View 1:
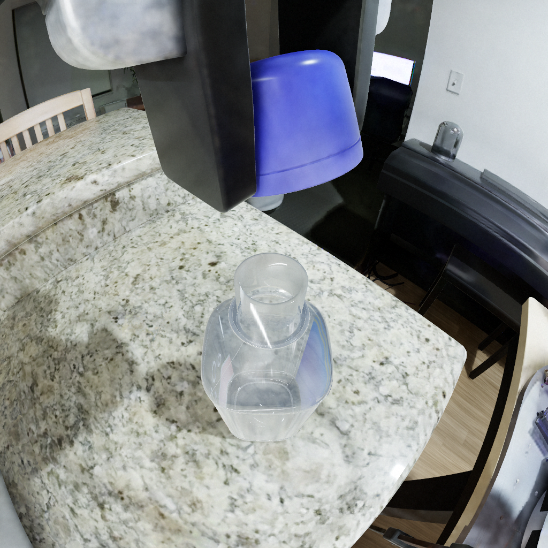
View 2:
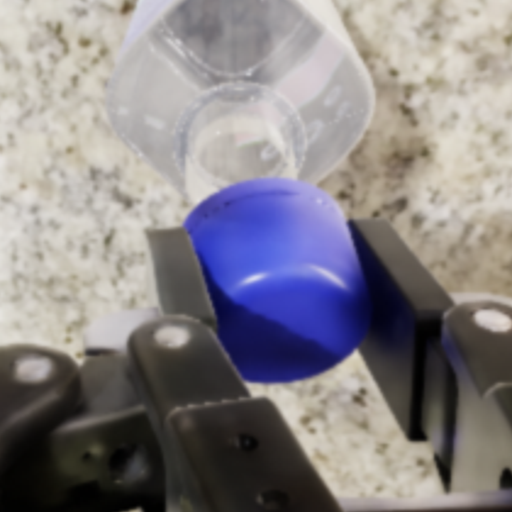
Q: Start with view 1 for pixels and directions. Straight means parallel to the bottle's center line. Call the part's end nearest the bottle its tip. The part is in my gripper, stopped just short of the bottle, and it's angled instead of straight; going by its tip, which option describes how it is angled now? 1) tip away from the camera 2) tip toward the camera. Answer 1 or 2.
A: 2
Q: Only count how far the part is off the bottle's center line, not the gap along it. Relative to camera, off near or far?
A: Near
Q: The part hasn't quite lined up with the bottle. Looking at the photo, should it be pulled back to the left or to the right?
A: It should be pulled back to the left.
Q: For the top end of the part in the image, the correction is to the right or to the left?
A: right
